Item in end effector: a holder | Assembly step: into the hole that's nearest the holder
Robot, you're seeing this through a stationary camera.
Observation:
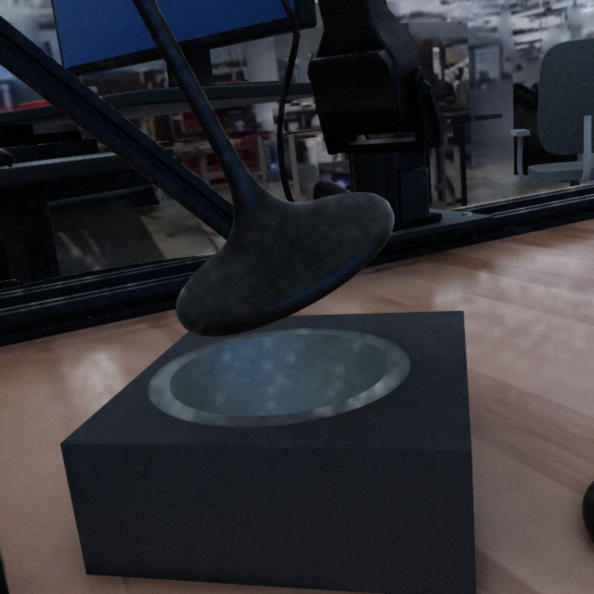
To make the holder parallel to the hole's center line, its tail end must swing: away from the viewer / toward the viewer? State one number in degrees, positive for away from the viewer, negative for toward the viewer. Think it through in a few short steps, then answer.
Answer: If it were straight, the holder would be seen about 78° from end-on
It's seen about 70° from end-on
Its tail end leans 78 - 70 = 8° toward the viewer, so its leading end points away from the viewer
=> 8
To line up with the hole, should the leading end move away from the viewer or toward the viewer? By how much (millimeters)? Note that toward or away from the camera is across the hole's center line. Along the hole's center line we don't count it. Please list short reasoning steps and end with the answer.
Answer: Leading end at (286, 266), hole at (279, 368)
Gap along the axis ≈ 36.9 mm
Pushed straight in, it lands at (298, 383)
Its miss has a component of 16.4 px toward the viewer
Scale that way ≈ 1.15 px/mm
Offset = 16.4 / 1.15 = 14.3 mm
=> Away, 14.3 mm
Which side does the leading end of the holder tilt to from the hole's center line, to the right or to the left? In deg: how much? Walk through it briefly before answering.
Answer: Leading end at (286, 266)
50 mm back along its center line: (202, 110)
If it were straight, that would be at (268, 89)
The difference has a component of 67.0 px to the left
At about 3.7 px/mm, that's 67.0 / 3.7 = 18.1 mm
Its tail end leans asin(18.1 / 50) = 21° that way, so its leading end points to the right
=> Right, 21°
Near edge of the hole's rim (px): (282, 414)
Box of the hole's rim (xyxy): [169, 333, 388, 416]
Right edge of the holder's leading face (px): (393, 214)
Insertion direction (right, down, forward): [0.09, 0.96, 0.26]
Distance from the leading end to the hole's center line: 15.3 mm
